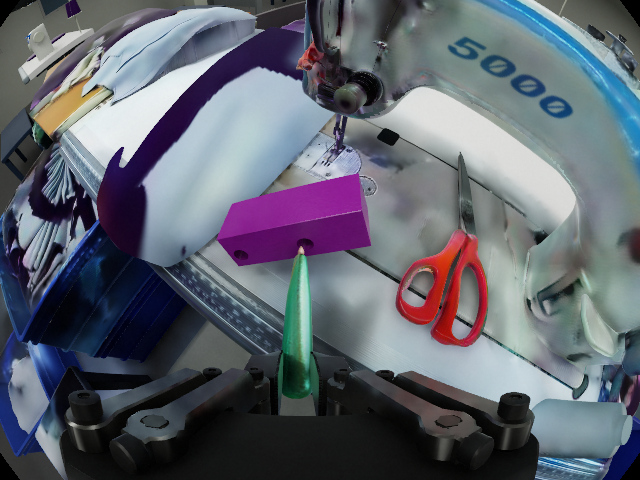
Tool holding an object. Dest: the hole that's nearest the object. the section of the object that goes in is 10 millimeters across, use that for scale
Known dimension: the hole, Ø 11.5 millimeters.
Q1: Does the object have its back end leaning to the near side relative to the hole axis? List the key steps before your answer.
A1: Leading end at (301, 246)
50 mm back along its center line: (298, 319)
If it were straight, that would be at (291, 314)
The difference has a component of 4.7 px to the far side
At about 0.75 px/mm, that's 4.7 / 0.75 = 6.3 mm
Its back end leans asin(6.3 / 50) = 7° that way, so its leading end points to the near side
So: No

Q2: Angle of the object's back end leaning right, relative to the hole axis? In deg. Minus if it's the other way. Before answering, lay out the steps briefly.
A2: Leading end at (301, 246)
50 mm back along its center line: (298, 319)
If it were straight, that would be at (291, 314)
The difference has a component of 7.1 px right
At about 1.79 px/mm, that's 7.1 / 1.79 = 4.0 mm
Its back end leans asin(4.0 / 50) = 5° that way, so its leading end points left
So: 5

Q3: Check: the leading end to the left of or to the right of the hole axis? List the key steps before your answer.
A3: Leading end at (301, 246), hole at (305, 244)
Gap along the axis ≈ 2.1 mm
Pushed straight in, it lands at (301, 244)
Its miss has a component of 3.7 px left
Scale that way ≈ 1.5 px/mm
Offset = 3.7 / 1.5 = 2.5 mm
So: Left

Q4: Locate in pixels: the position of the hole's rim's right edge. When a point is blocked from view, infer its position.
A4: (313, 245)

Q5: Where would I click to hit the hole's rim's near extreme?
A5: (306, 238)

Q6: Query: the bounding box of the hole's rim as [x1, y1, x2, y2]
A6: [296, 238, 313, 249]

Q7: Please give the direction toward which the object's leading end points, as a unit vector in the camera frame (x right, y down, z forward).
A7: [0.00, -0.82, 0.57]

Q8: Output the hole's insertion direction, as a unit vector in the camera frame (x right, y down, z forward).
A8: [0.06, -0.74, 0.67]

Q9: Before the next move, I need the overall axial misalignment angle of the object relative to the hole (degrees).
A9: 8 deg
